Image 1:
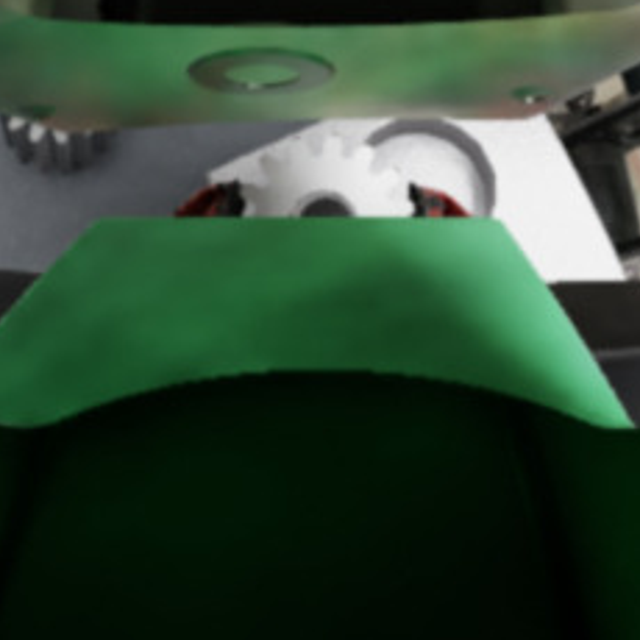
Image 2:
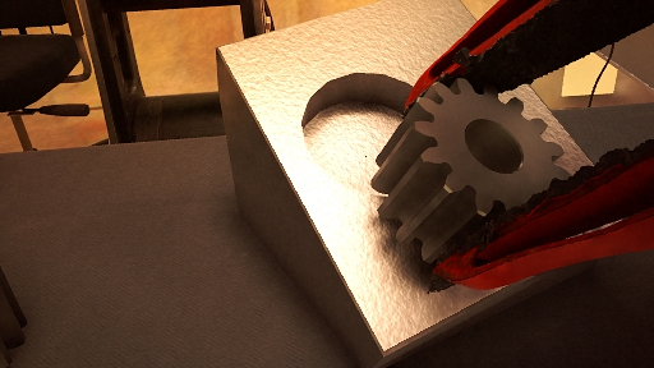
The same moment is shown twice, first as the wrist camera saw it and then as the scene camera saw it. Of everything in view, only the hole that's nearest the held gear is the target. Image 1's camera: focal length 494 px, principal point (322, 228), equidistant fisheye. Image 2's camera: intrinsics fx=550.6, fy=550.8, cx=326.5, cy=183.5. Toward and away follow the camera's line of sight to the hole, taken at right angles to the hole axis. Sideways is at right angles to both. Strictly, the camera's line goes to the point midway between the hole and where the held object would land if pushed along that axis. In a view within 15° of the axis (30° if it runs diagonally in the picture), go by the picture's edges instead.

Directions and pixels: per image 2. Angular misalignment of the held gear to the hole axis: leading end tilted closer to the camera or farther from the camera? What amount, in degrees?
8.7° closer
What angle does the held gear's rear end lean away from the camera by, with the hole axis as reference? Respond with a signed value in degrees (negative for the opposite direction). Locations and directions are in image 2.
8.7
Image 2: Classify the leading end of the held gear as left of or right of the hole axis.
right
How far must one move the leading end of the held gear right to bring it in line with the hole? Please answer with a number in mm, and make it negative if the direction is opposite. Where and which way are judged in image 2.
-26
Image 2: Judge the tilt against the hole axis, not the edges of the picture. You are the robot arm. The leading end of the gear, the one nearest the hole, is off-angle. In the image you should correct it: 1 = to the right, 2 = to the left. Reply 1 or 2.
1
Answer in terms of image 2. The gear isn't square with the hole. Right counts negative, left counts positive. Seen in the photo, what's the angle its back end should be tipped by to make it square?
8.2°
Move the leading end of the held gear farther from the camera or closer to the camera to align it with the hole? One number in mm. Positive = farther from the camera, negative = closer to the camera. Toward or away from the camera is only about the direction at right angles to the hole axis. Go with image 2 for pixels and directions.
18
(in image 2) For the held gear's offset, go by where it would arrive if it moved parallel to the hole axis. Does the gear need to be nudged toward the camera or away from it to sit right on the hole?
Away from it
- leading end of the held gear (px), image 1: (326, 225)
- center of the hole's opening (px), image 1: (423, 185)
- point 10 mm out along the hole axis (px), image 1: (427, 175)
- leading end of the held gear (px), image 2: (442, 199)
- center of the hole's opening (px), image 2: (375, 130)
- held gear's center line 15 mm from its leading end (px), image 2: (471, 169)
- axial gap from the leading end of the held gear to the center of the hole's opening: 9 mm
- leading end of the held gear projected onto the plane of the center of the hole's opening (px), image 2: (432, 213)
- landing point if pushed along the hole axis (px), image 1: (328, 230)
